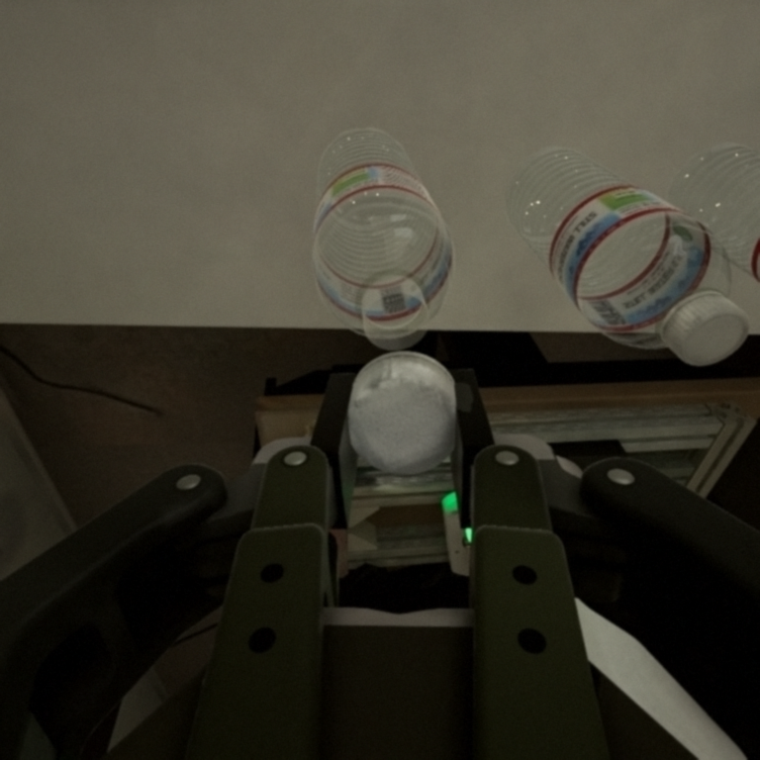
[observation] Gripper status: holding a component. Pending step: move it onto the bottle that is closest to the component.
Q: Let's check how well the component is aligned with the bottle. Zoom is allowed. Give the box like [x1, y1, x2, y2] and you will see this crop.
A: [210, 150, 560, 500]
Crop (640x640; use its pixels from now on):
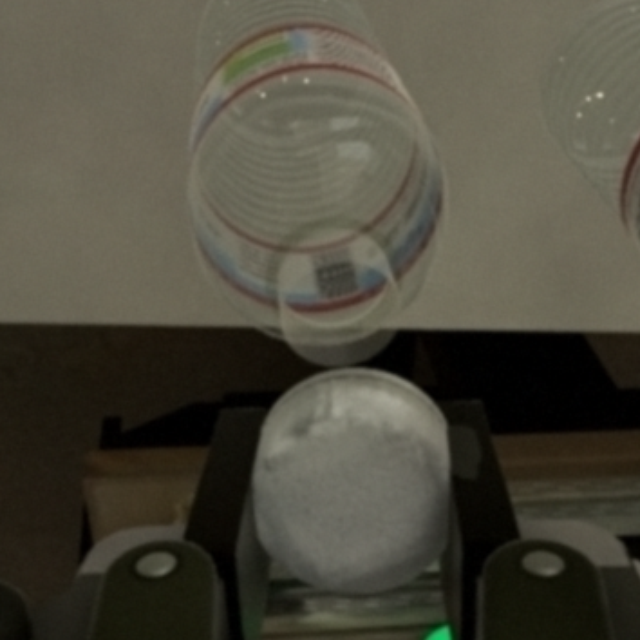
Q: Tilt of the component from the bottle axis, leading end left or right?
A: right
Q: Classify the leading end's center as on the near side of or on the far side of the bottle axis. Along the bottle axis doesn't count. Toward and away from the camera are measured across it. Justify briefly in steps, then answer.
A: Leading end at (355, 458), bottle at (334, 283)
Gap along the axis ≈ 67.9 mm
Pushed straight on, it lands at (313, 243)
Its miss has a component of 43.1 px to the near side
Scale that way ≈ 4.24 px/mm
Offset = 43.1 / 4.24 = 10.2 mm
So: near side
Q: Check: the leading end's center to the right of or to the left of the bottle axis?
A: left
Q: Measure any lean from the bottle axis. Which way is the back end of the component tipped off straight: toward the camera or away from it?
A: The back end is tipped toward the camera.
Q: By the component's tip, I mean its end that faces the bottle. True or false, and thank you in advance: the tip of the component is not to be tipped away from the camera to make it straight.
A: True
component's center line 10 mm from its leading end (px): (353, 494)
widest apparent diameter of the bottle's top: 139 px
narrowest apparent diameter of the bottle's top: 121 px
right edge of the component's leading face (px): (452, 443)
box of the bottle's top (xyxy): [264, 219, 402, 341]
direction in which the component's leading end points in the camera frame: [0.07, -0.44, 0.89]
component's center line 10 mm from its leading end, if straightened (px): (364, 506)
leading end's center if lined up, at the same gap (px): (381, 503)
